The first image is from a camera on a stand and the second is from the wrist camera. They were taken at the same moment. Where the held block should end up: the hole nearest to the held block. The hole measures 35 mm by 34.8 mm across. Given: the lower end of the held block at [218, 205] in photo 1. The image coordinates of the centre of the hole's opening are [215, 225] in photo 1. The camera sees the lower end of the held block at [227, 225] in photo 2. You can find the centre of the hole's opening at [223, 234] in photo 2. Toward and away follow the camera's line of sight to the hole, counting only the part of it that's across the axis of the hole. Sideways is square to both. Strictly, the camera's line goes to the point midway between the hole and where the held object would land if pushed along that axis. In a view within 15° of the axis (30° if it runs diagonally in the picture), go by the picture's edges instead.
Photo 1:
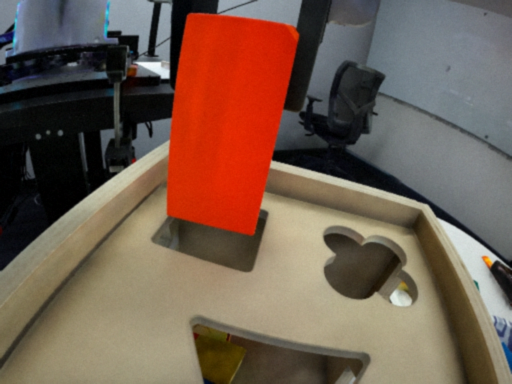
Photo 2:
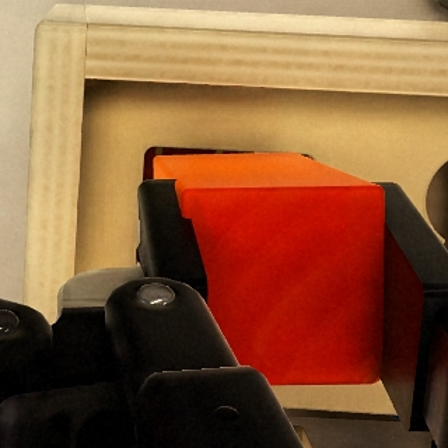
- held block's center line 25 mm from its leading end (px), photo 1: [228, 137]
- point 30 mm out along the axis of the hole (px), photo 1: [224, 147]
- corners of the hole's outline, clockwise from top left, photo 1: [190, 190], [269, 211], [251, 273], [148, 240]
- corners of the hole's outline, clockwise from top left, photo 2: [144, 145], [316, 154], [301, 320], [134, 311]
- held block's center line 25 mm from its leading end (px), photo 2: [246, 246]
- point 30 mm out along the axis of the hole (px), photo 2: [246, 274]
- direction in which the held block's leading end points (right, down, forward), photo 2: [0.01, -0.08, 1.00]
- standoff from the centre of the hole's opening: 6.5 mm
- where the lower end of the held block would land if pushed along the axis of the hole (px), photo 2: [222, 218]
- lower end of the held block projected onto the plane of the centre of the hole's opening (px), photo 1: [216, 219]

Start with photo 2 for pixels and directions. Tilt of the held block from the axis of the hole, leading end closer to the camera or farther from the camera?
farther

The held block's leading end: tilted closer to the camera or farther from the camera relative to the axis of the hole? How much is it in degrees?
4 degrees farther

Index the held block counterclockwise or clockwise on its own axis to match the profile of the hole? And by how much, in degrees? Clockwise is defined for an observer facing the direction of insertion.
5 degrees clockwise

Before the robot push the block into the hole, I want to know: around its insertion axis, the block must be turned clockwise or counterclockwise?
Clockwise

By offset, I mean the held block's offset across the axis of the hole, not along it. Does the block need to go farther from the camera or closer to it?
Farther from the camera, by 3.0 mm.

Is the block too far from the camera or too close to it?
Too close to the camera, by 3.0 mm.

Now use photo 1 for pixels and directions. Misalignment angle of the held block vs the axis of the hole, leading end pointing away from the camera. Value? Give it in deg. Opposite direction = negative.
-5
